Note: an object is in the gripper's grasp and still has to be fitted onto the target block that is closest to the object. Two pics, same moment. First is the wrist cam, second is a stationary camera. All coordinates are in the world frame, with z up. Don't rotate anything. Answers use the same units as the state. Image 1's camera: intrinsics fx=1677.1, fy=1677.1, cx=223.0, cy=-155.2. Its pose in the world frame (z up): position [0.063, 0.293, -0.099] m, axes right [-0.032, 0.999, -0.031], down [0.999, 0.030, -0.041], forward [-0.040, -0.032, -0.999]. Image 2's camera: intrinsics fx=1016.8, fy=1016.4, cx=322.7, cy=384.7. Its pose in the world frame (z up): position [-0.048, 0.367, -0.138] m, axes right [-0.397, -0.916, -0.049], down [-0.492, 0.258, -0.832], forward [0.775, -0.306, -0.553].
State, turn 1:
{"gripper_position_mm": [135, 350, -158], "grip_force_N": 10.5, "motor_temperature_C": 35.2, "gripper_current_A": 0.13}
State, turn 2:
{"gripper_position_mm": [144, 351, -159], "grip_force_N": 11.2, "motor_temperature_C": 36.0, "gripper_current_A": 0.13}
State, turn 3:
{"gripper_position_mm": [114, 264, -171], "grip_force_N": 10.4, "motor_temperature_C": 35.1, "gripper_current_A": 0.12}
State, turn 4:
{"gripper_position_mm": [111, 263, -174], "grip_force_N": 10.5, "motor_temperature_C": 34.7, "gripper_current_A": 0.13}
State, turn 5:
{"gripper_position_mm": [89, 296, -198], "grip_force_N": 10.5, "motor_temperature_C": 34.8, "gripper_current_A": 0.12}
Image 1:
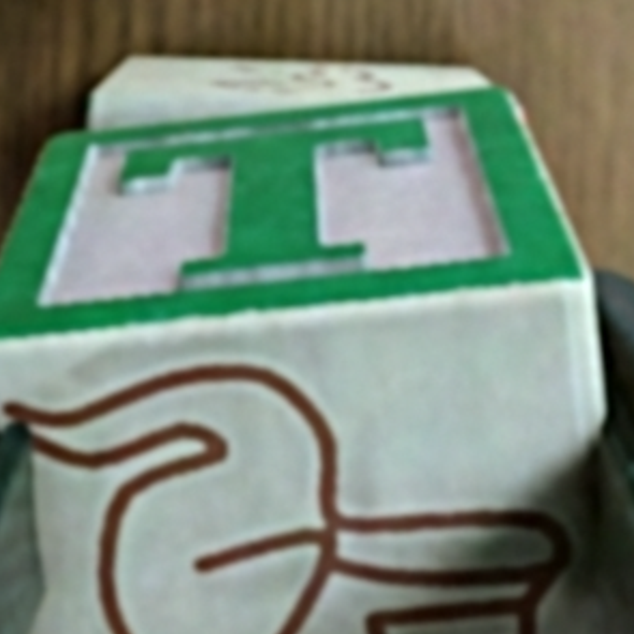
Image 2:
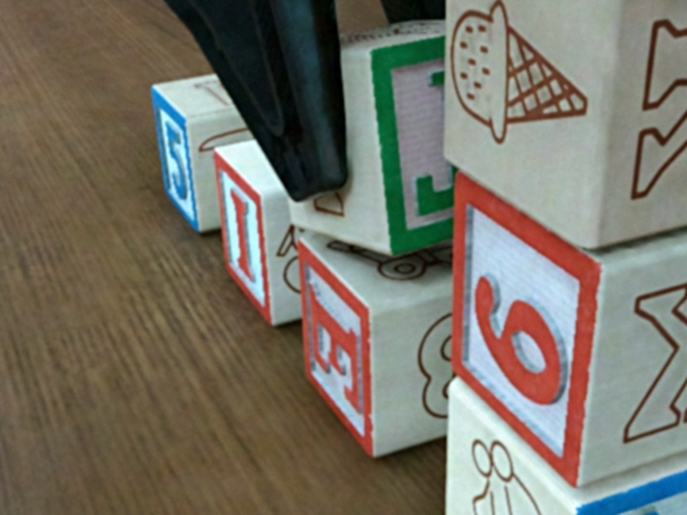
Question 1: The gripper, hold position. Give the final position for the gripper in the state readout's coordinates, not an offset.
[89, 296, -198]
